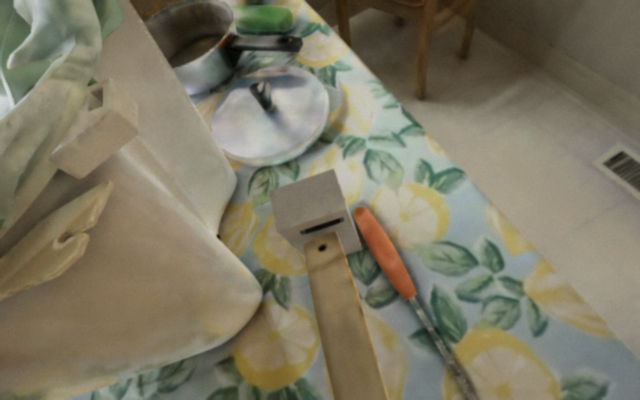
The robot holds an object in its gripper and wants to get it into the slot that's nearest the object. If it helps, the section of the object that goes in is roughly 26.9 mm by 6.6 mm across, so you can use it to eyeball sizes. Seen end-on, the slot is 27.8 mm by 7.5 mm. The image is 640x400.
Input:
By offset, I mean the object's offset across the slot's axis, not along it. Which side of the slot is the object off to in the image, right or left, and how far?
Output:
Left, 3.9 mm
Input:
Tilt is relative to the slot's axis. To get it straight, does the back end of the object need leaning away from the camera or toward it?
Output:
Away from the camera
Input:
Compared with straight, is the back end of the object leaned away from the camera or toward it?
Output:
Toward the camera
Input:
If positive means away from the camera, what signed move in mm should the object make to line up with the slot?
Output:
-6.8 mm
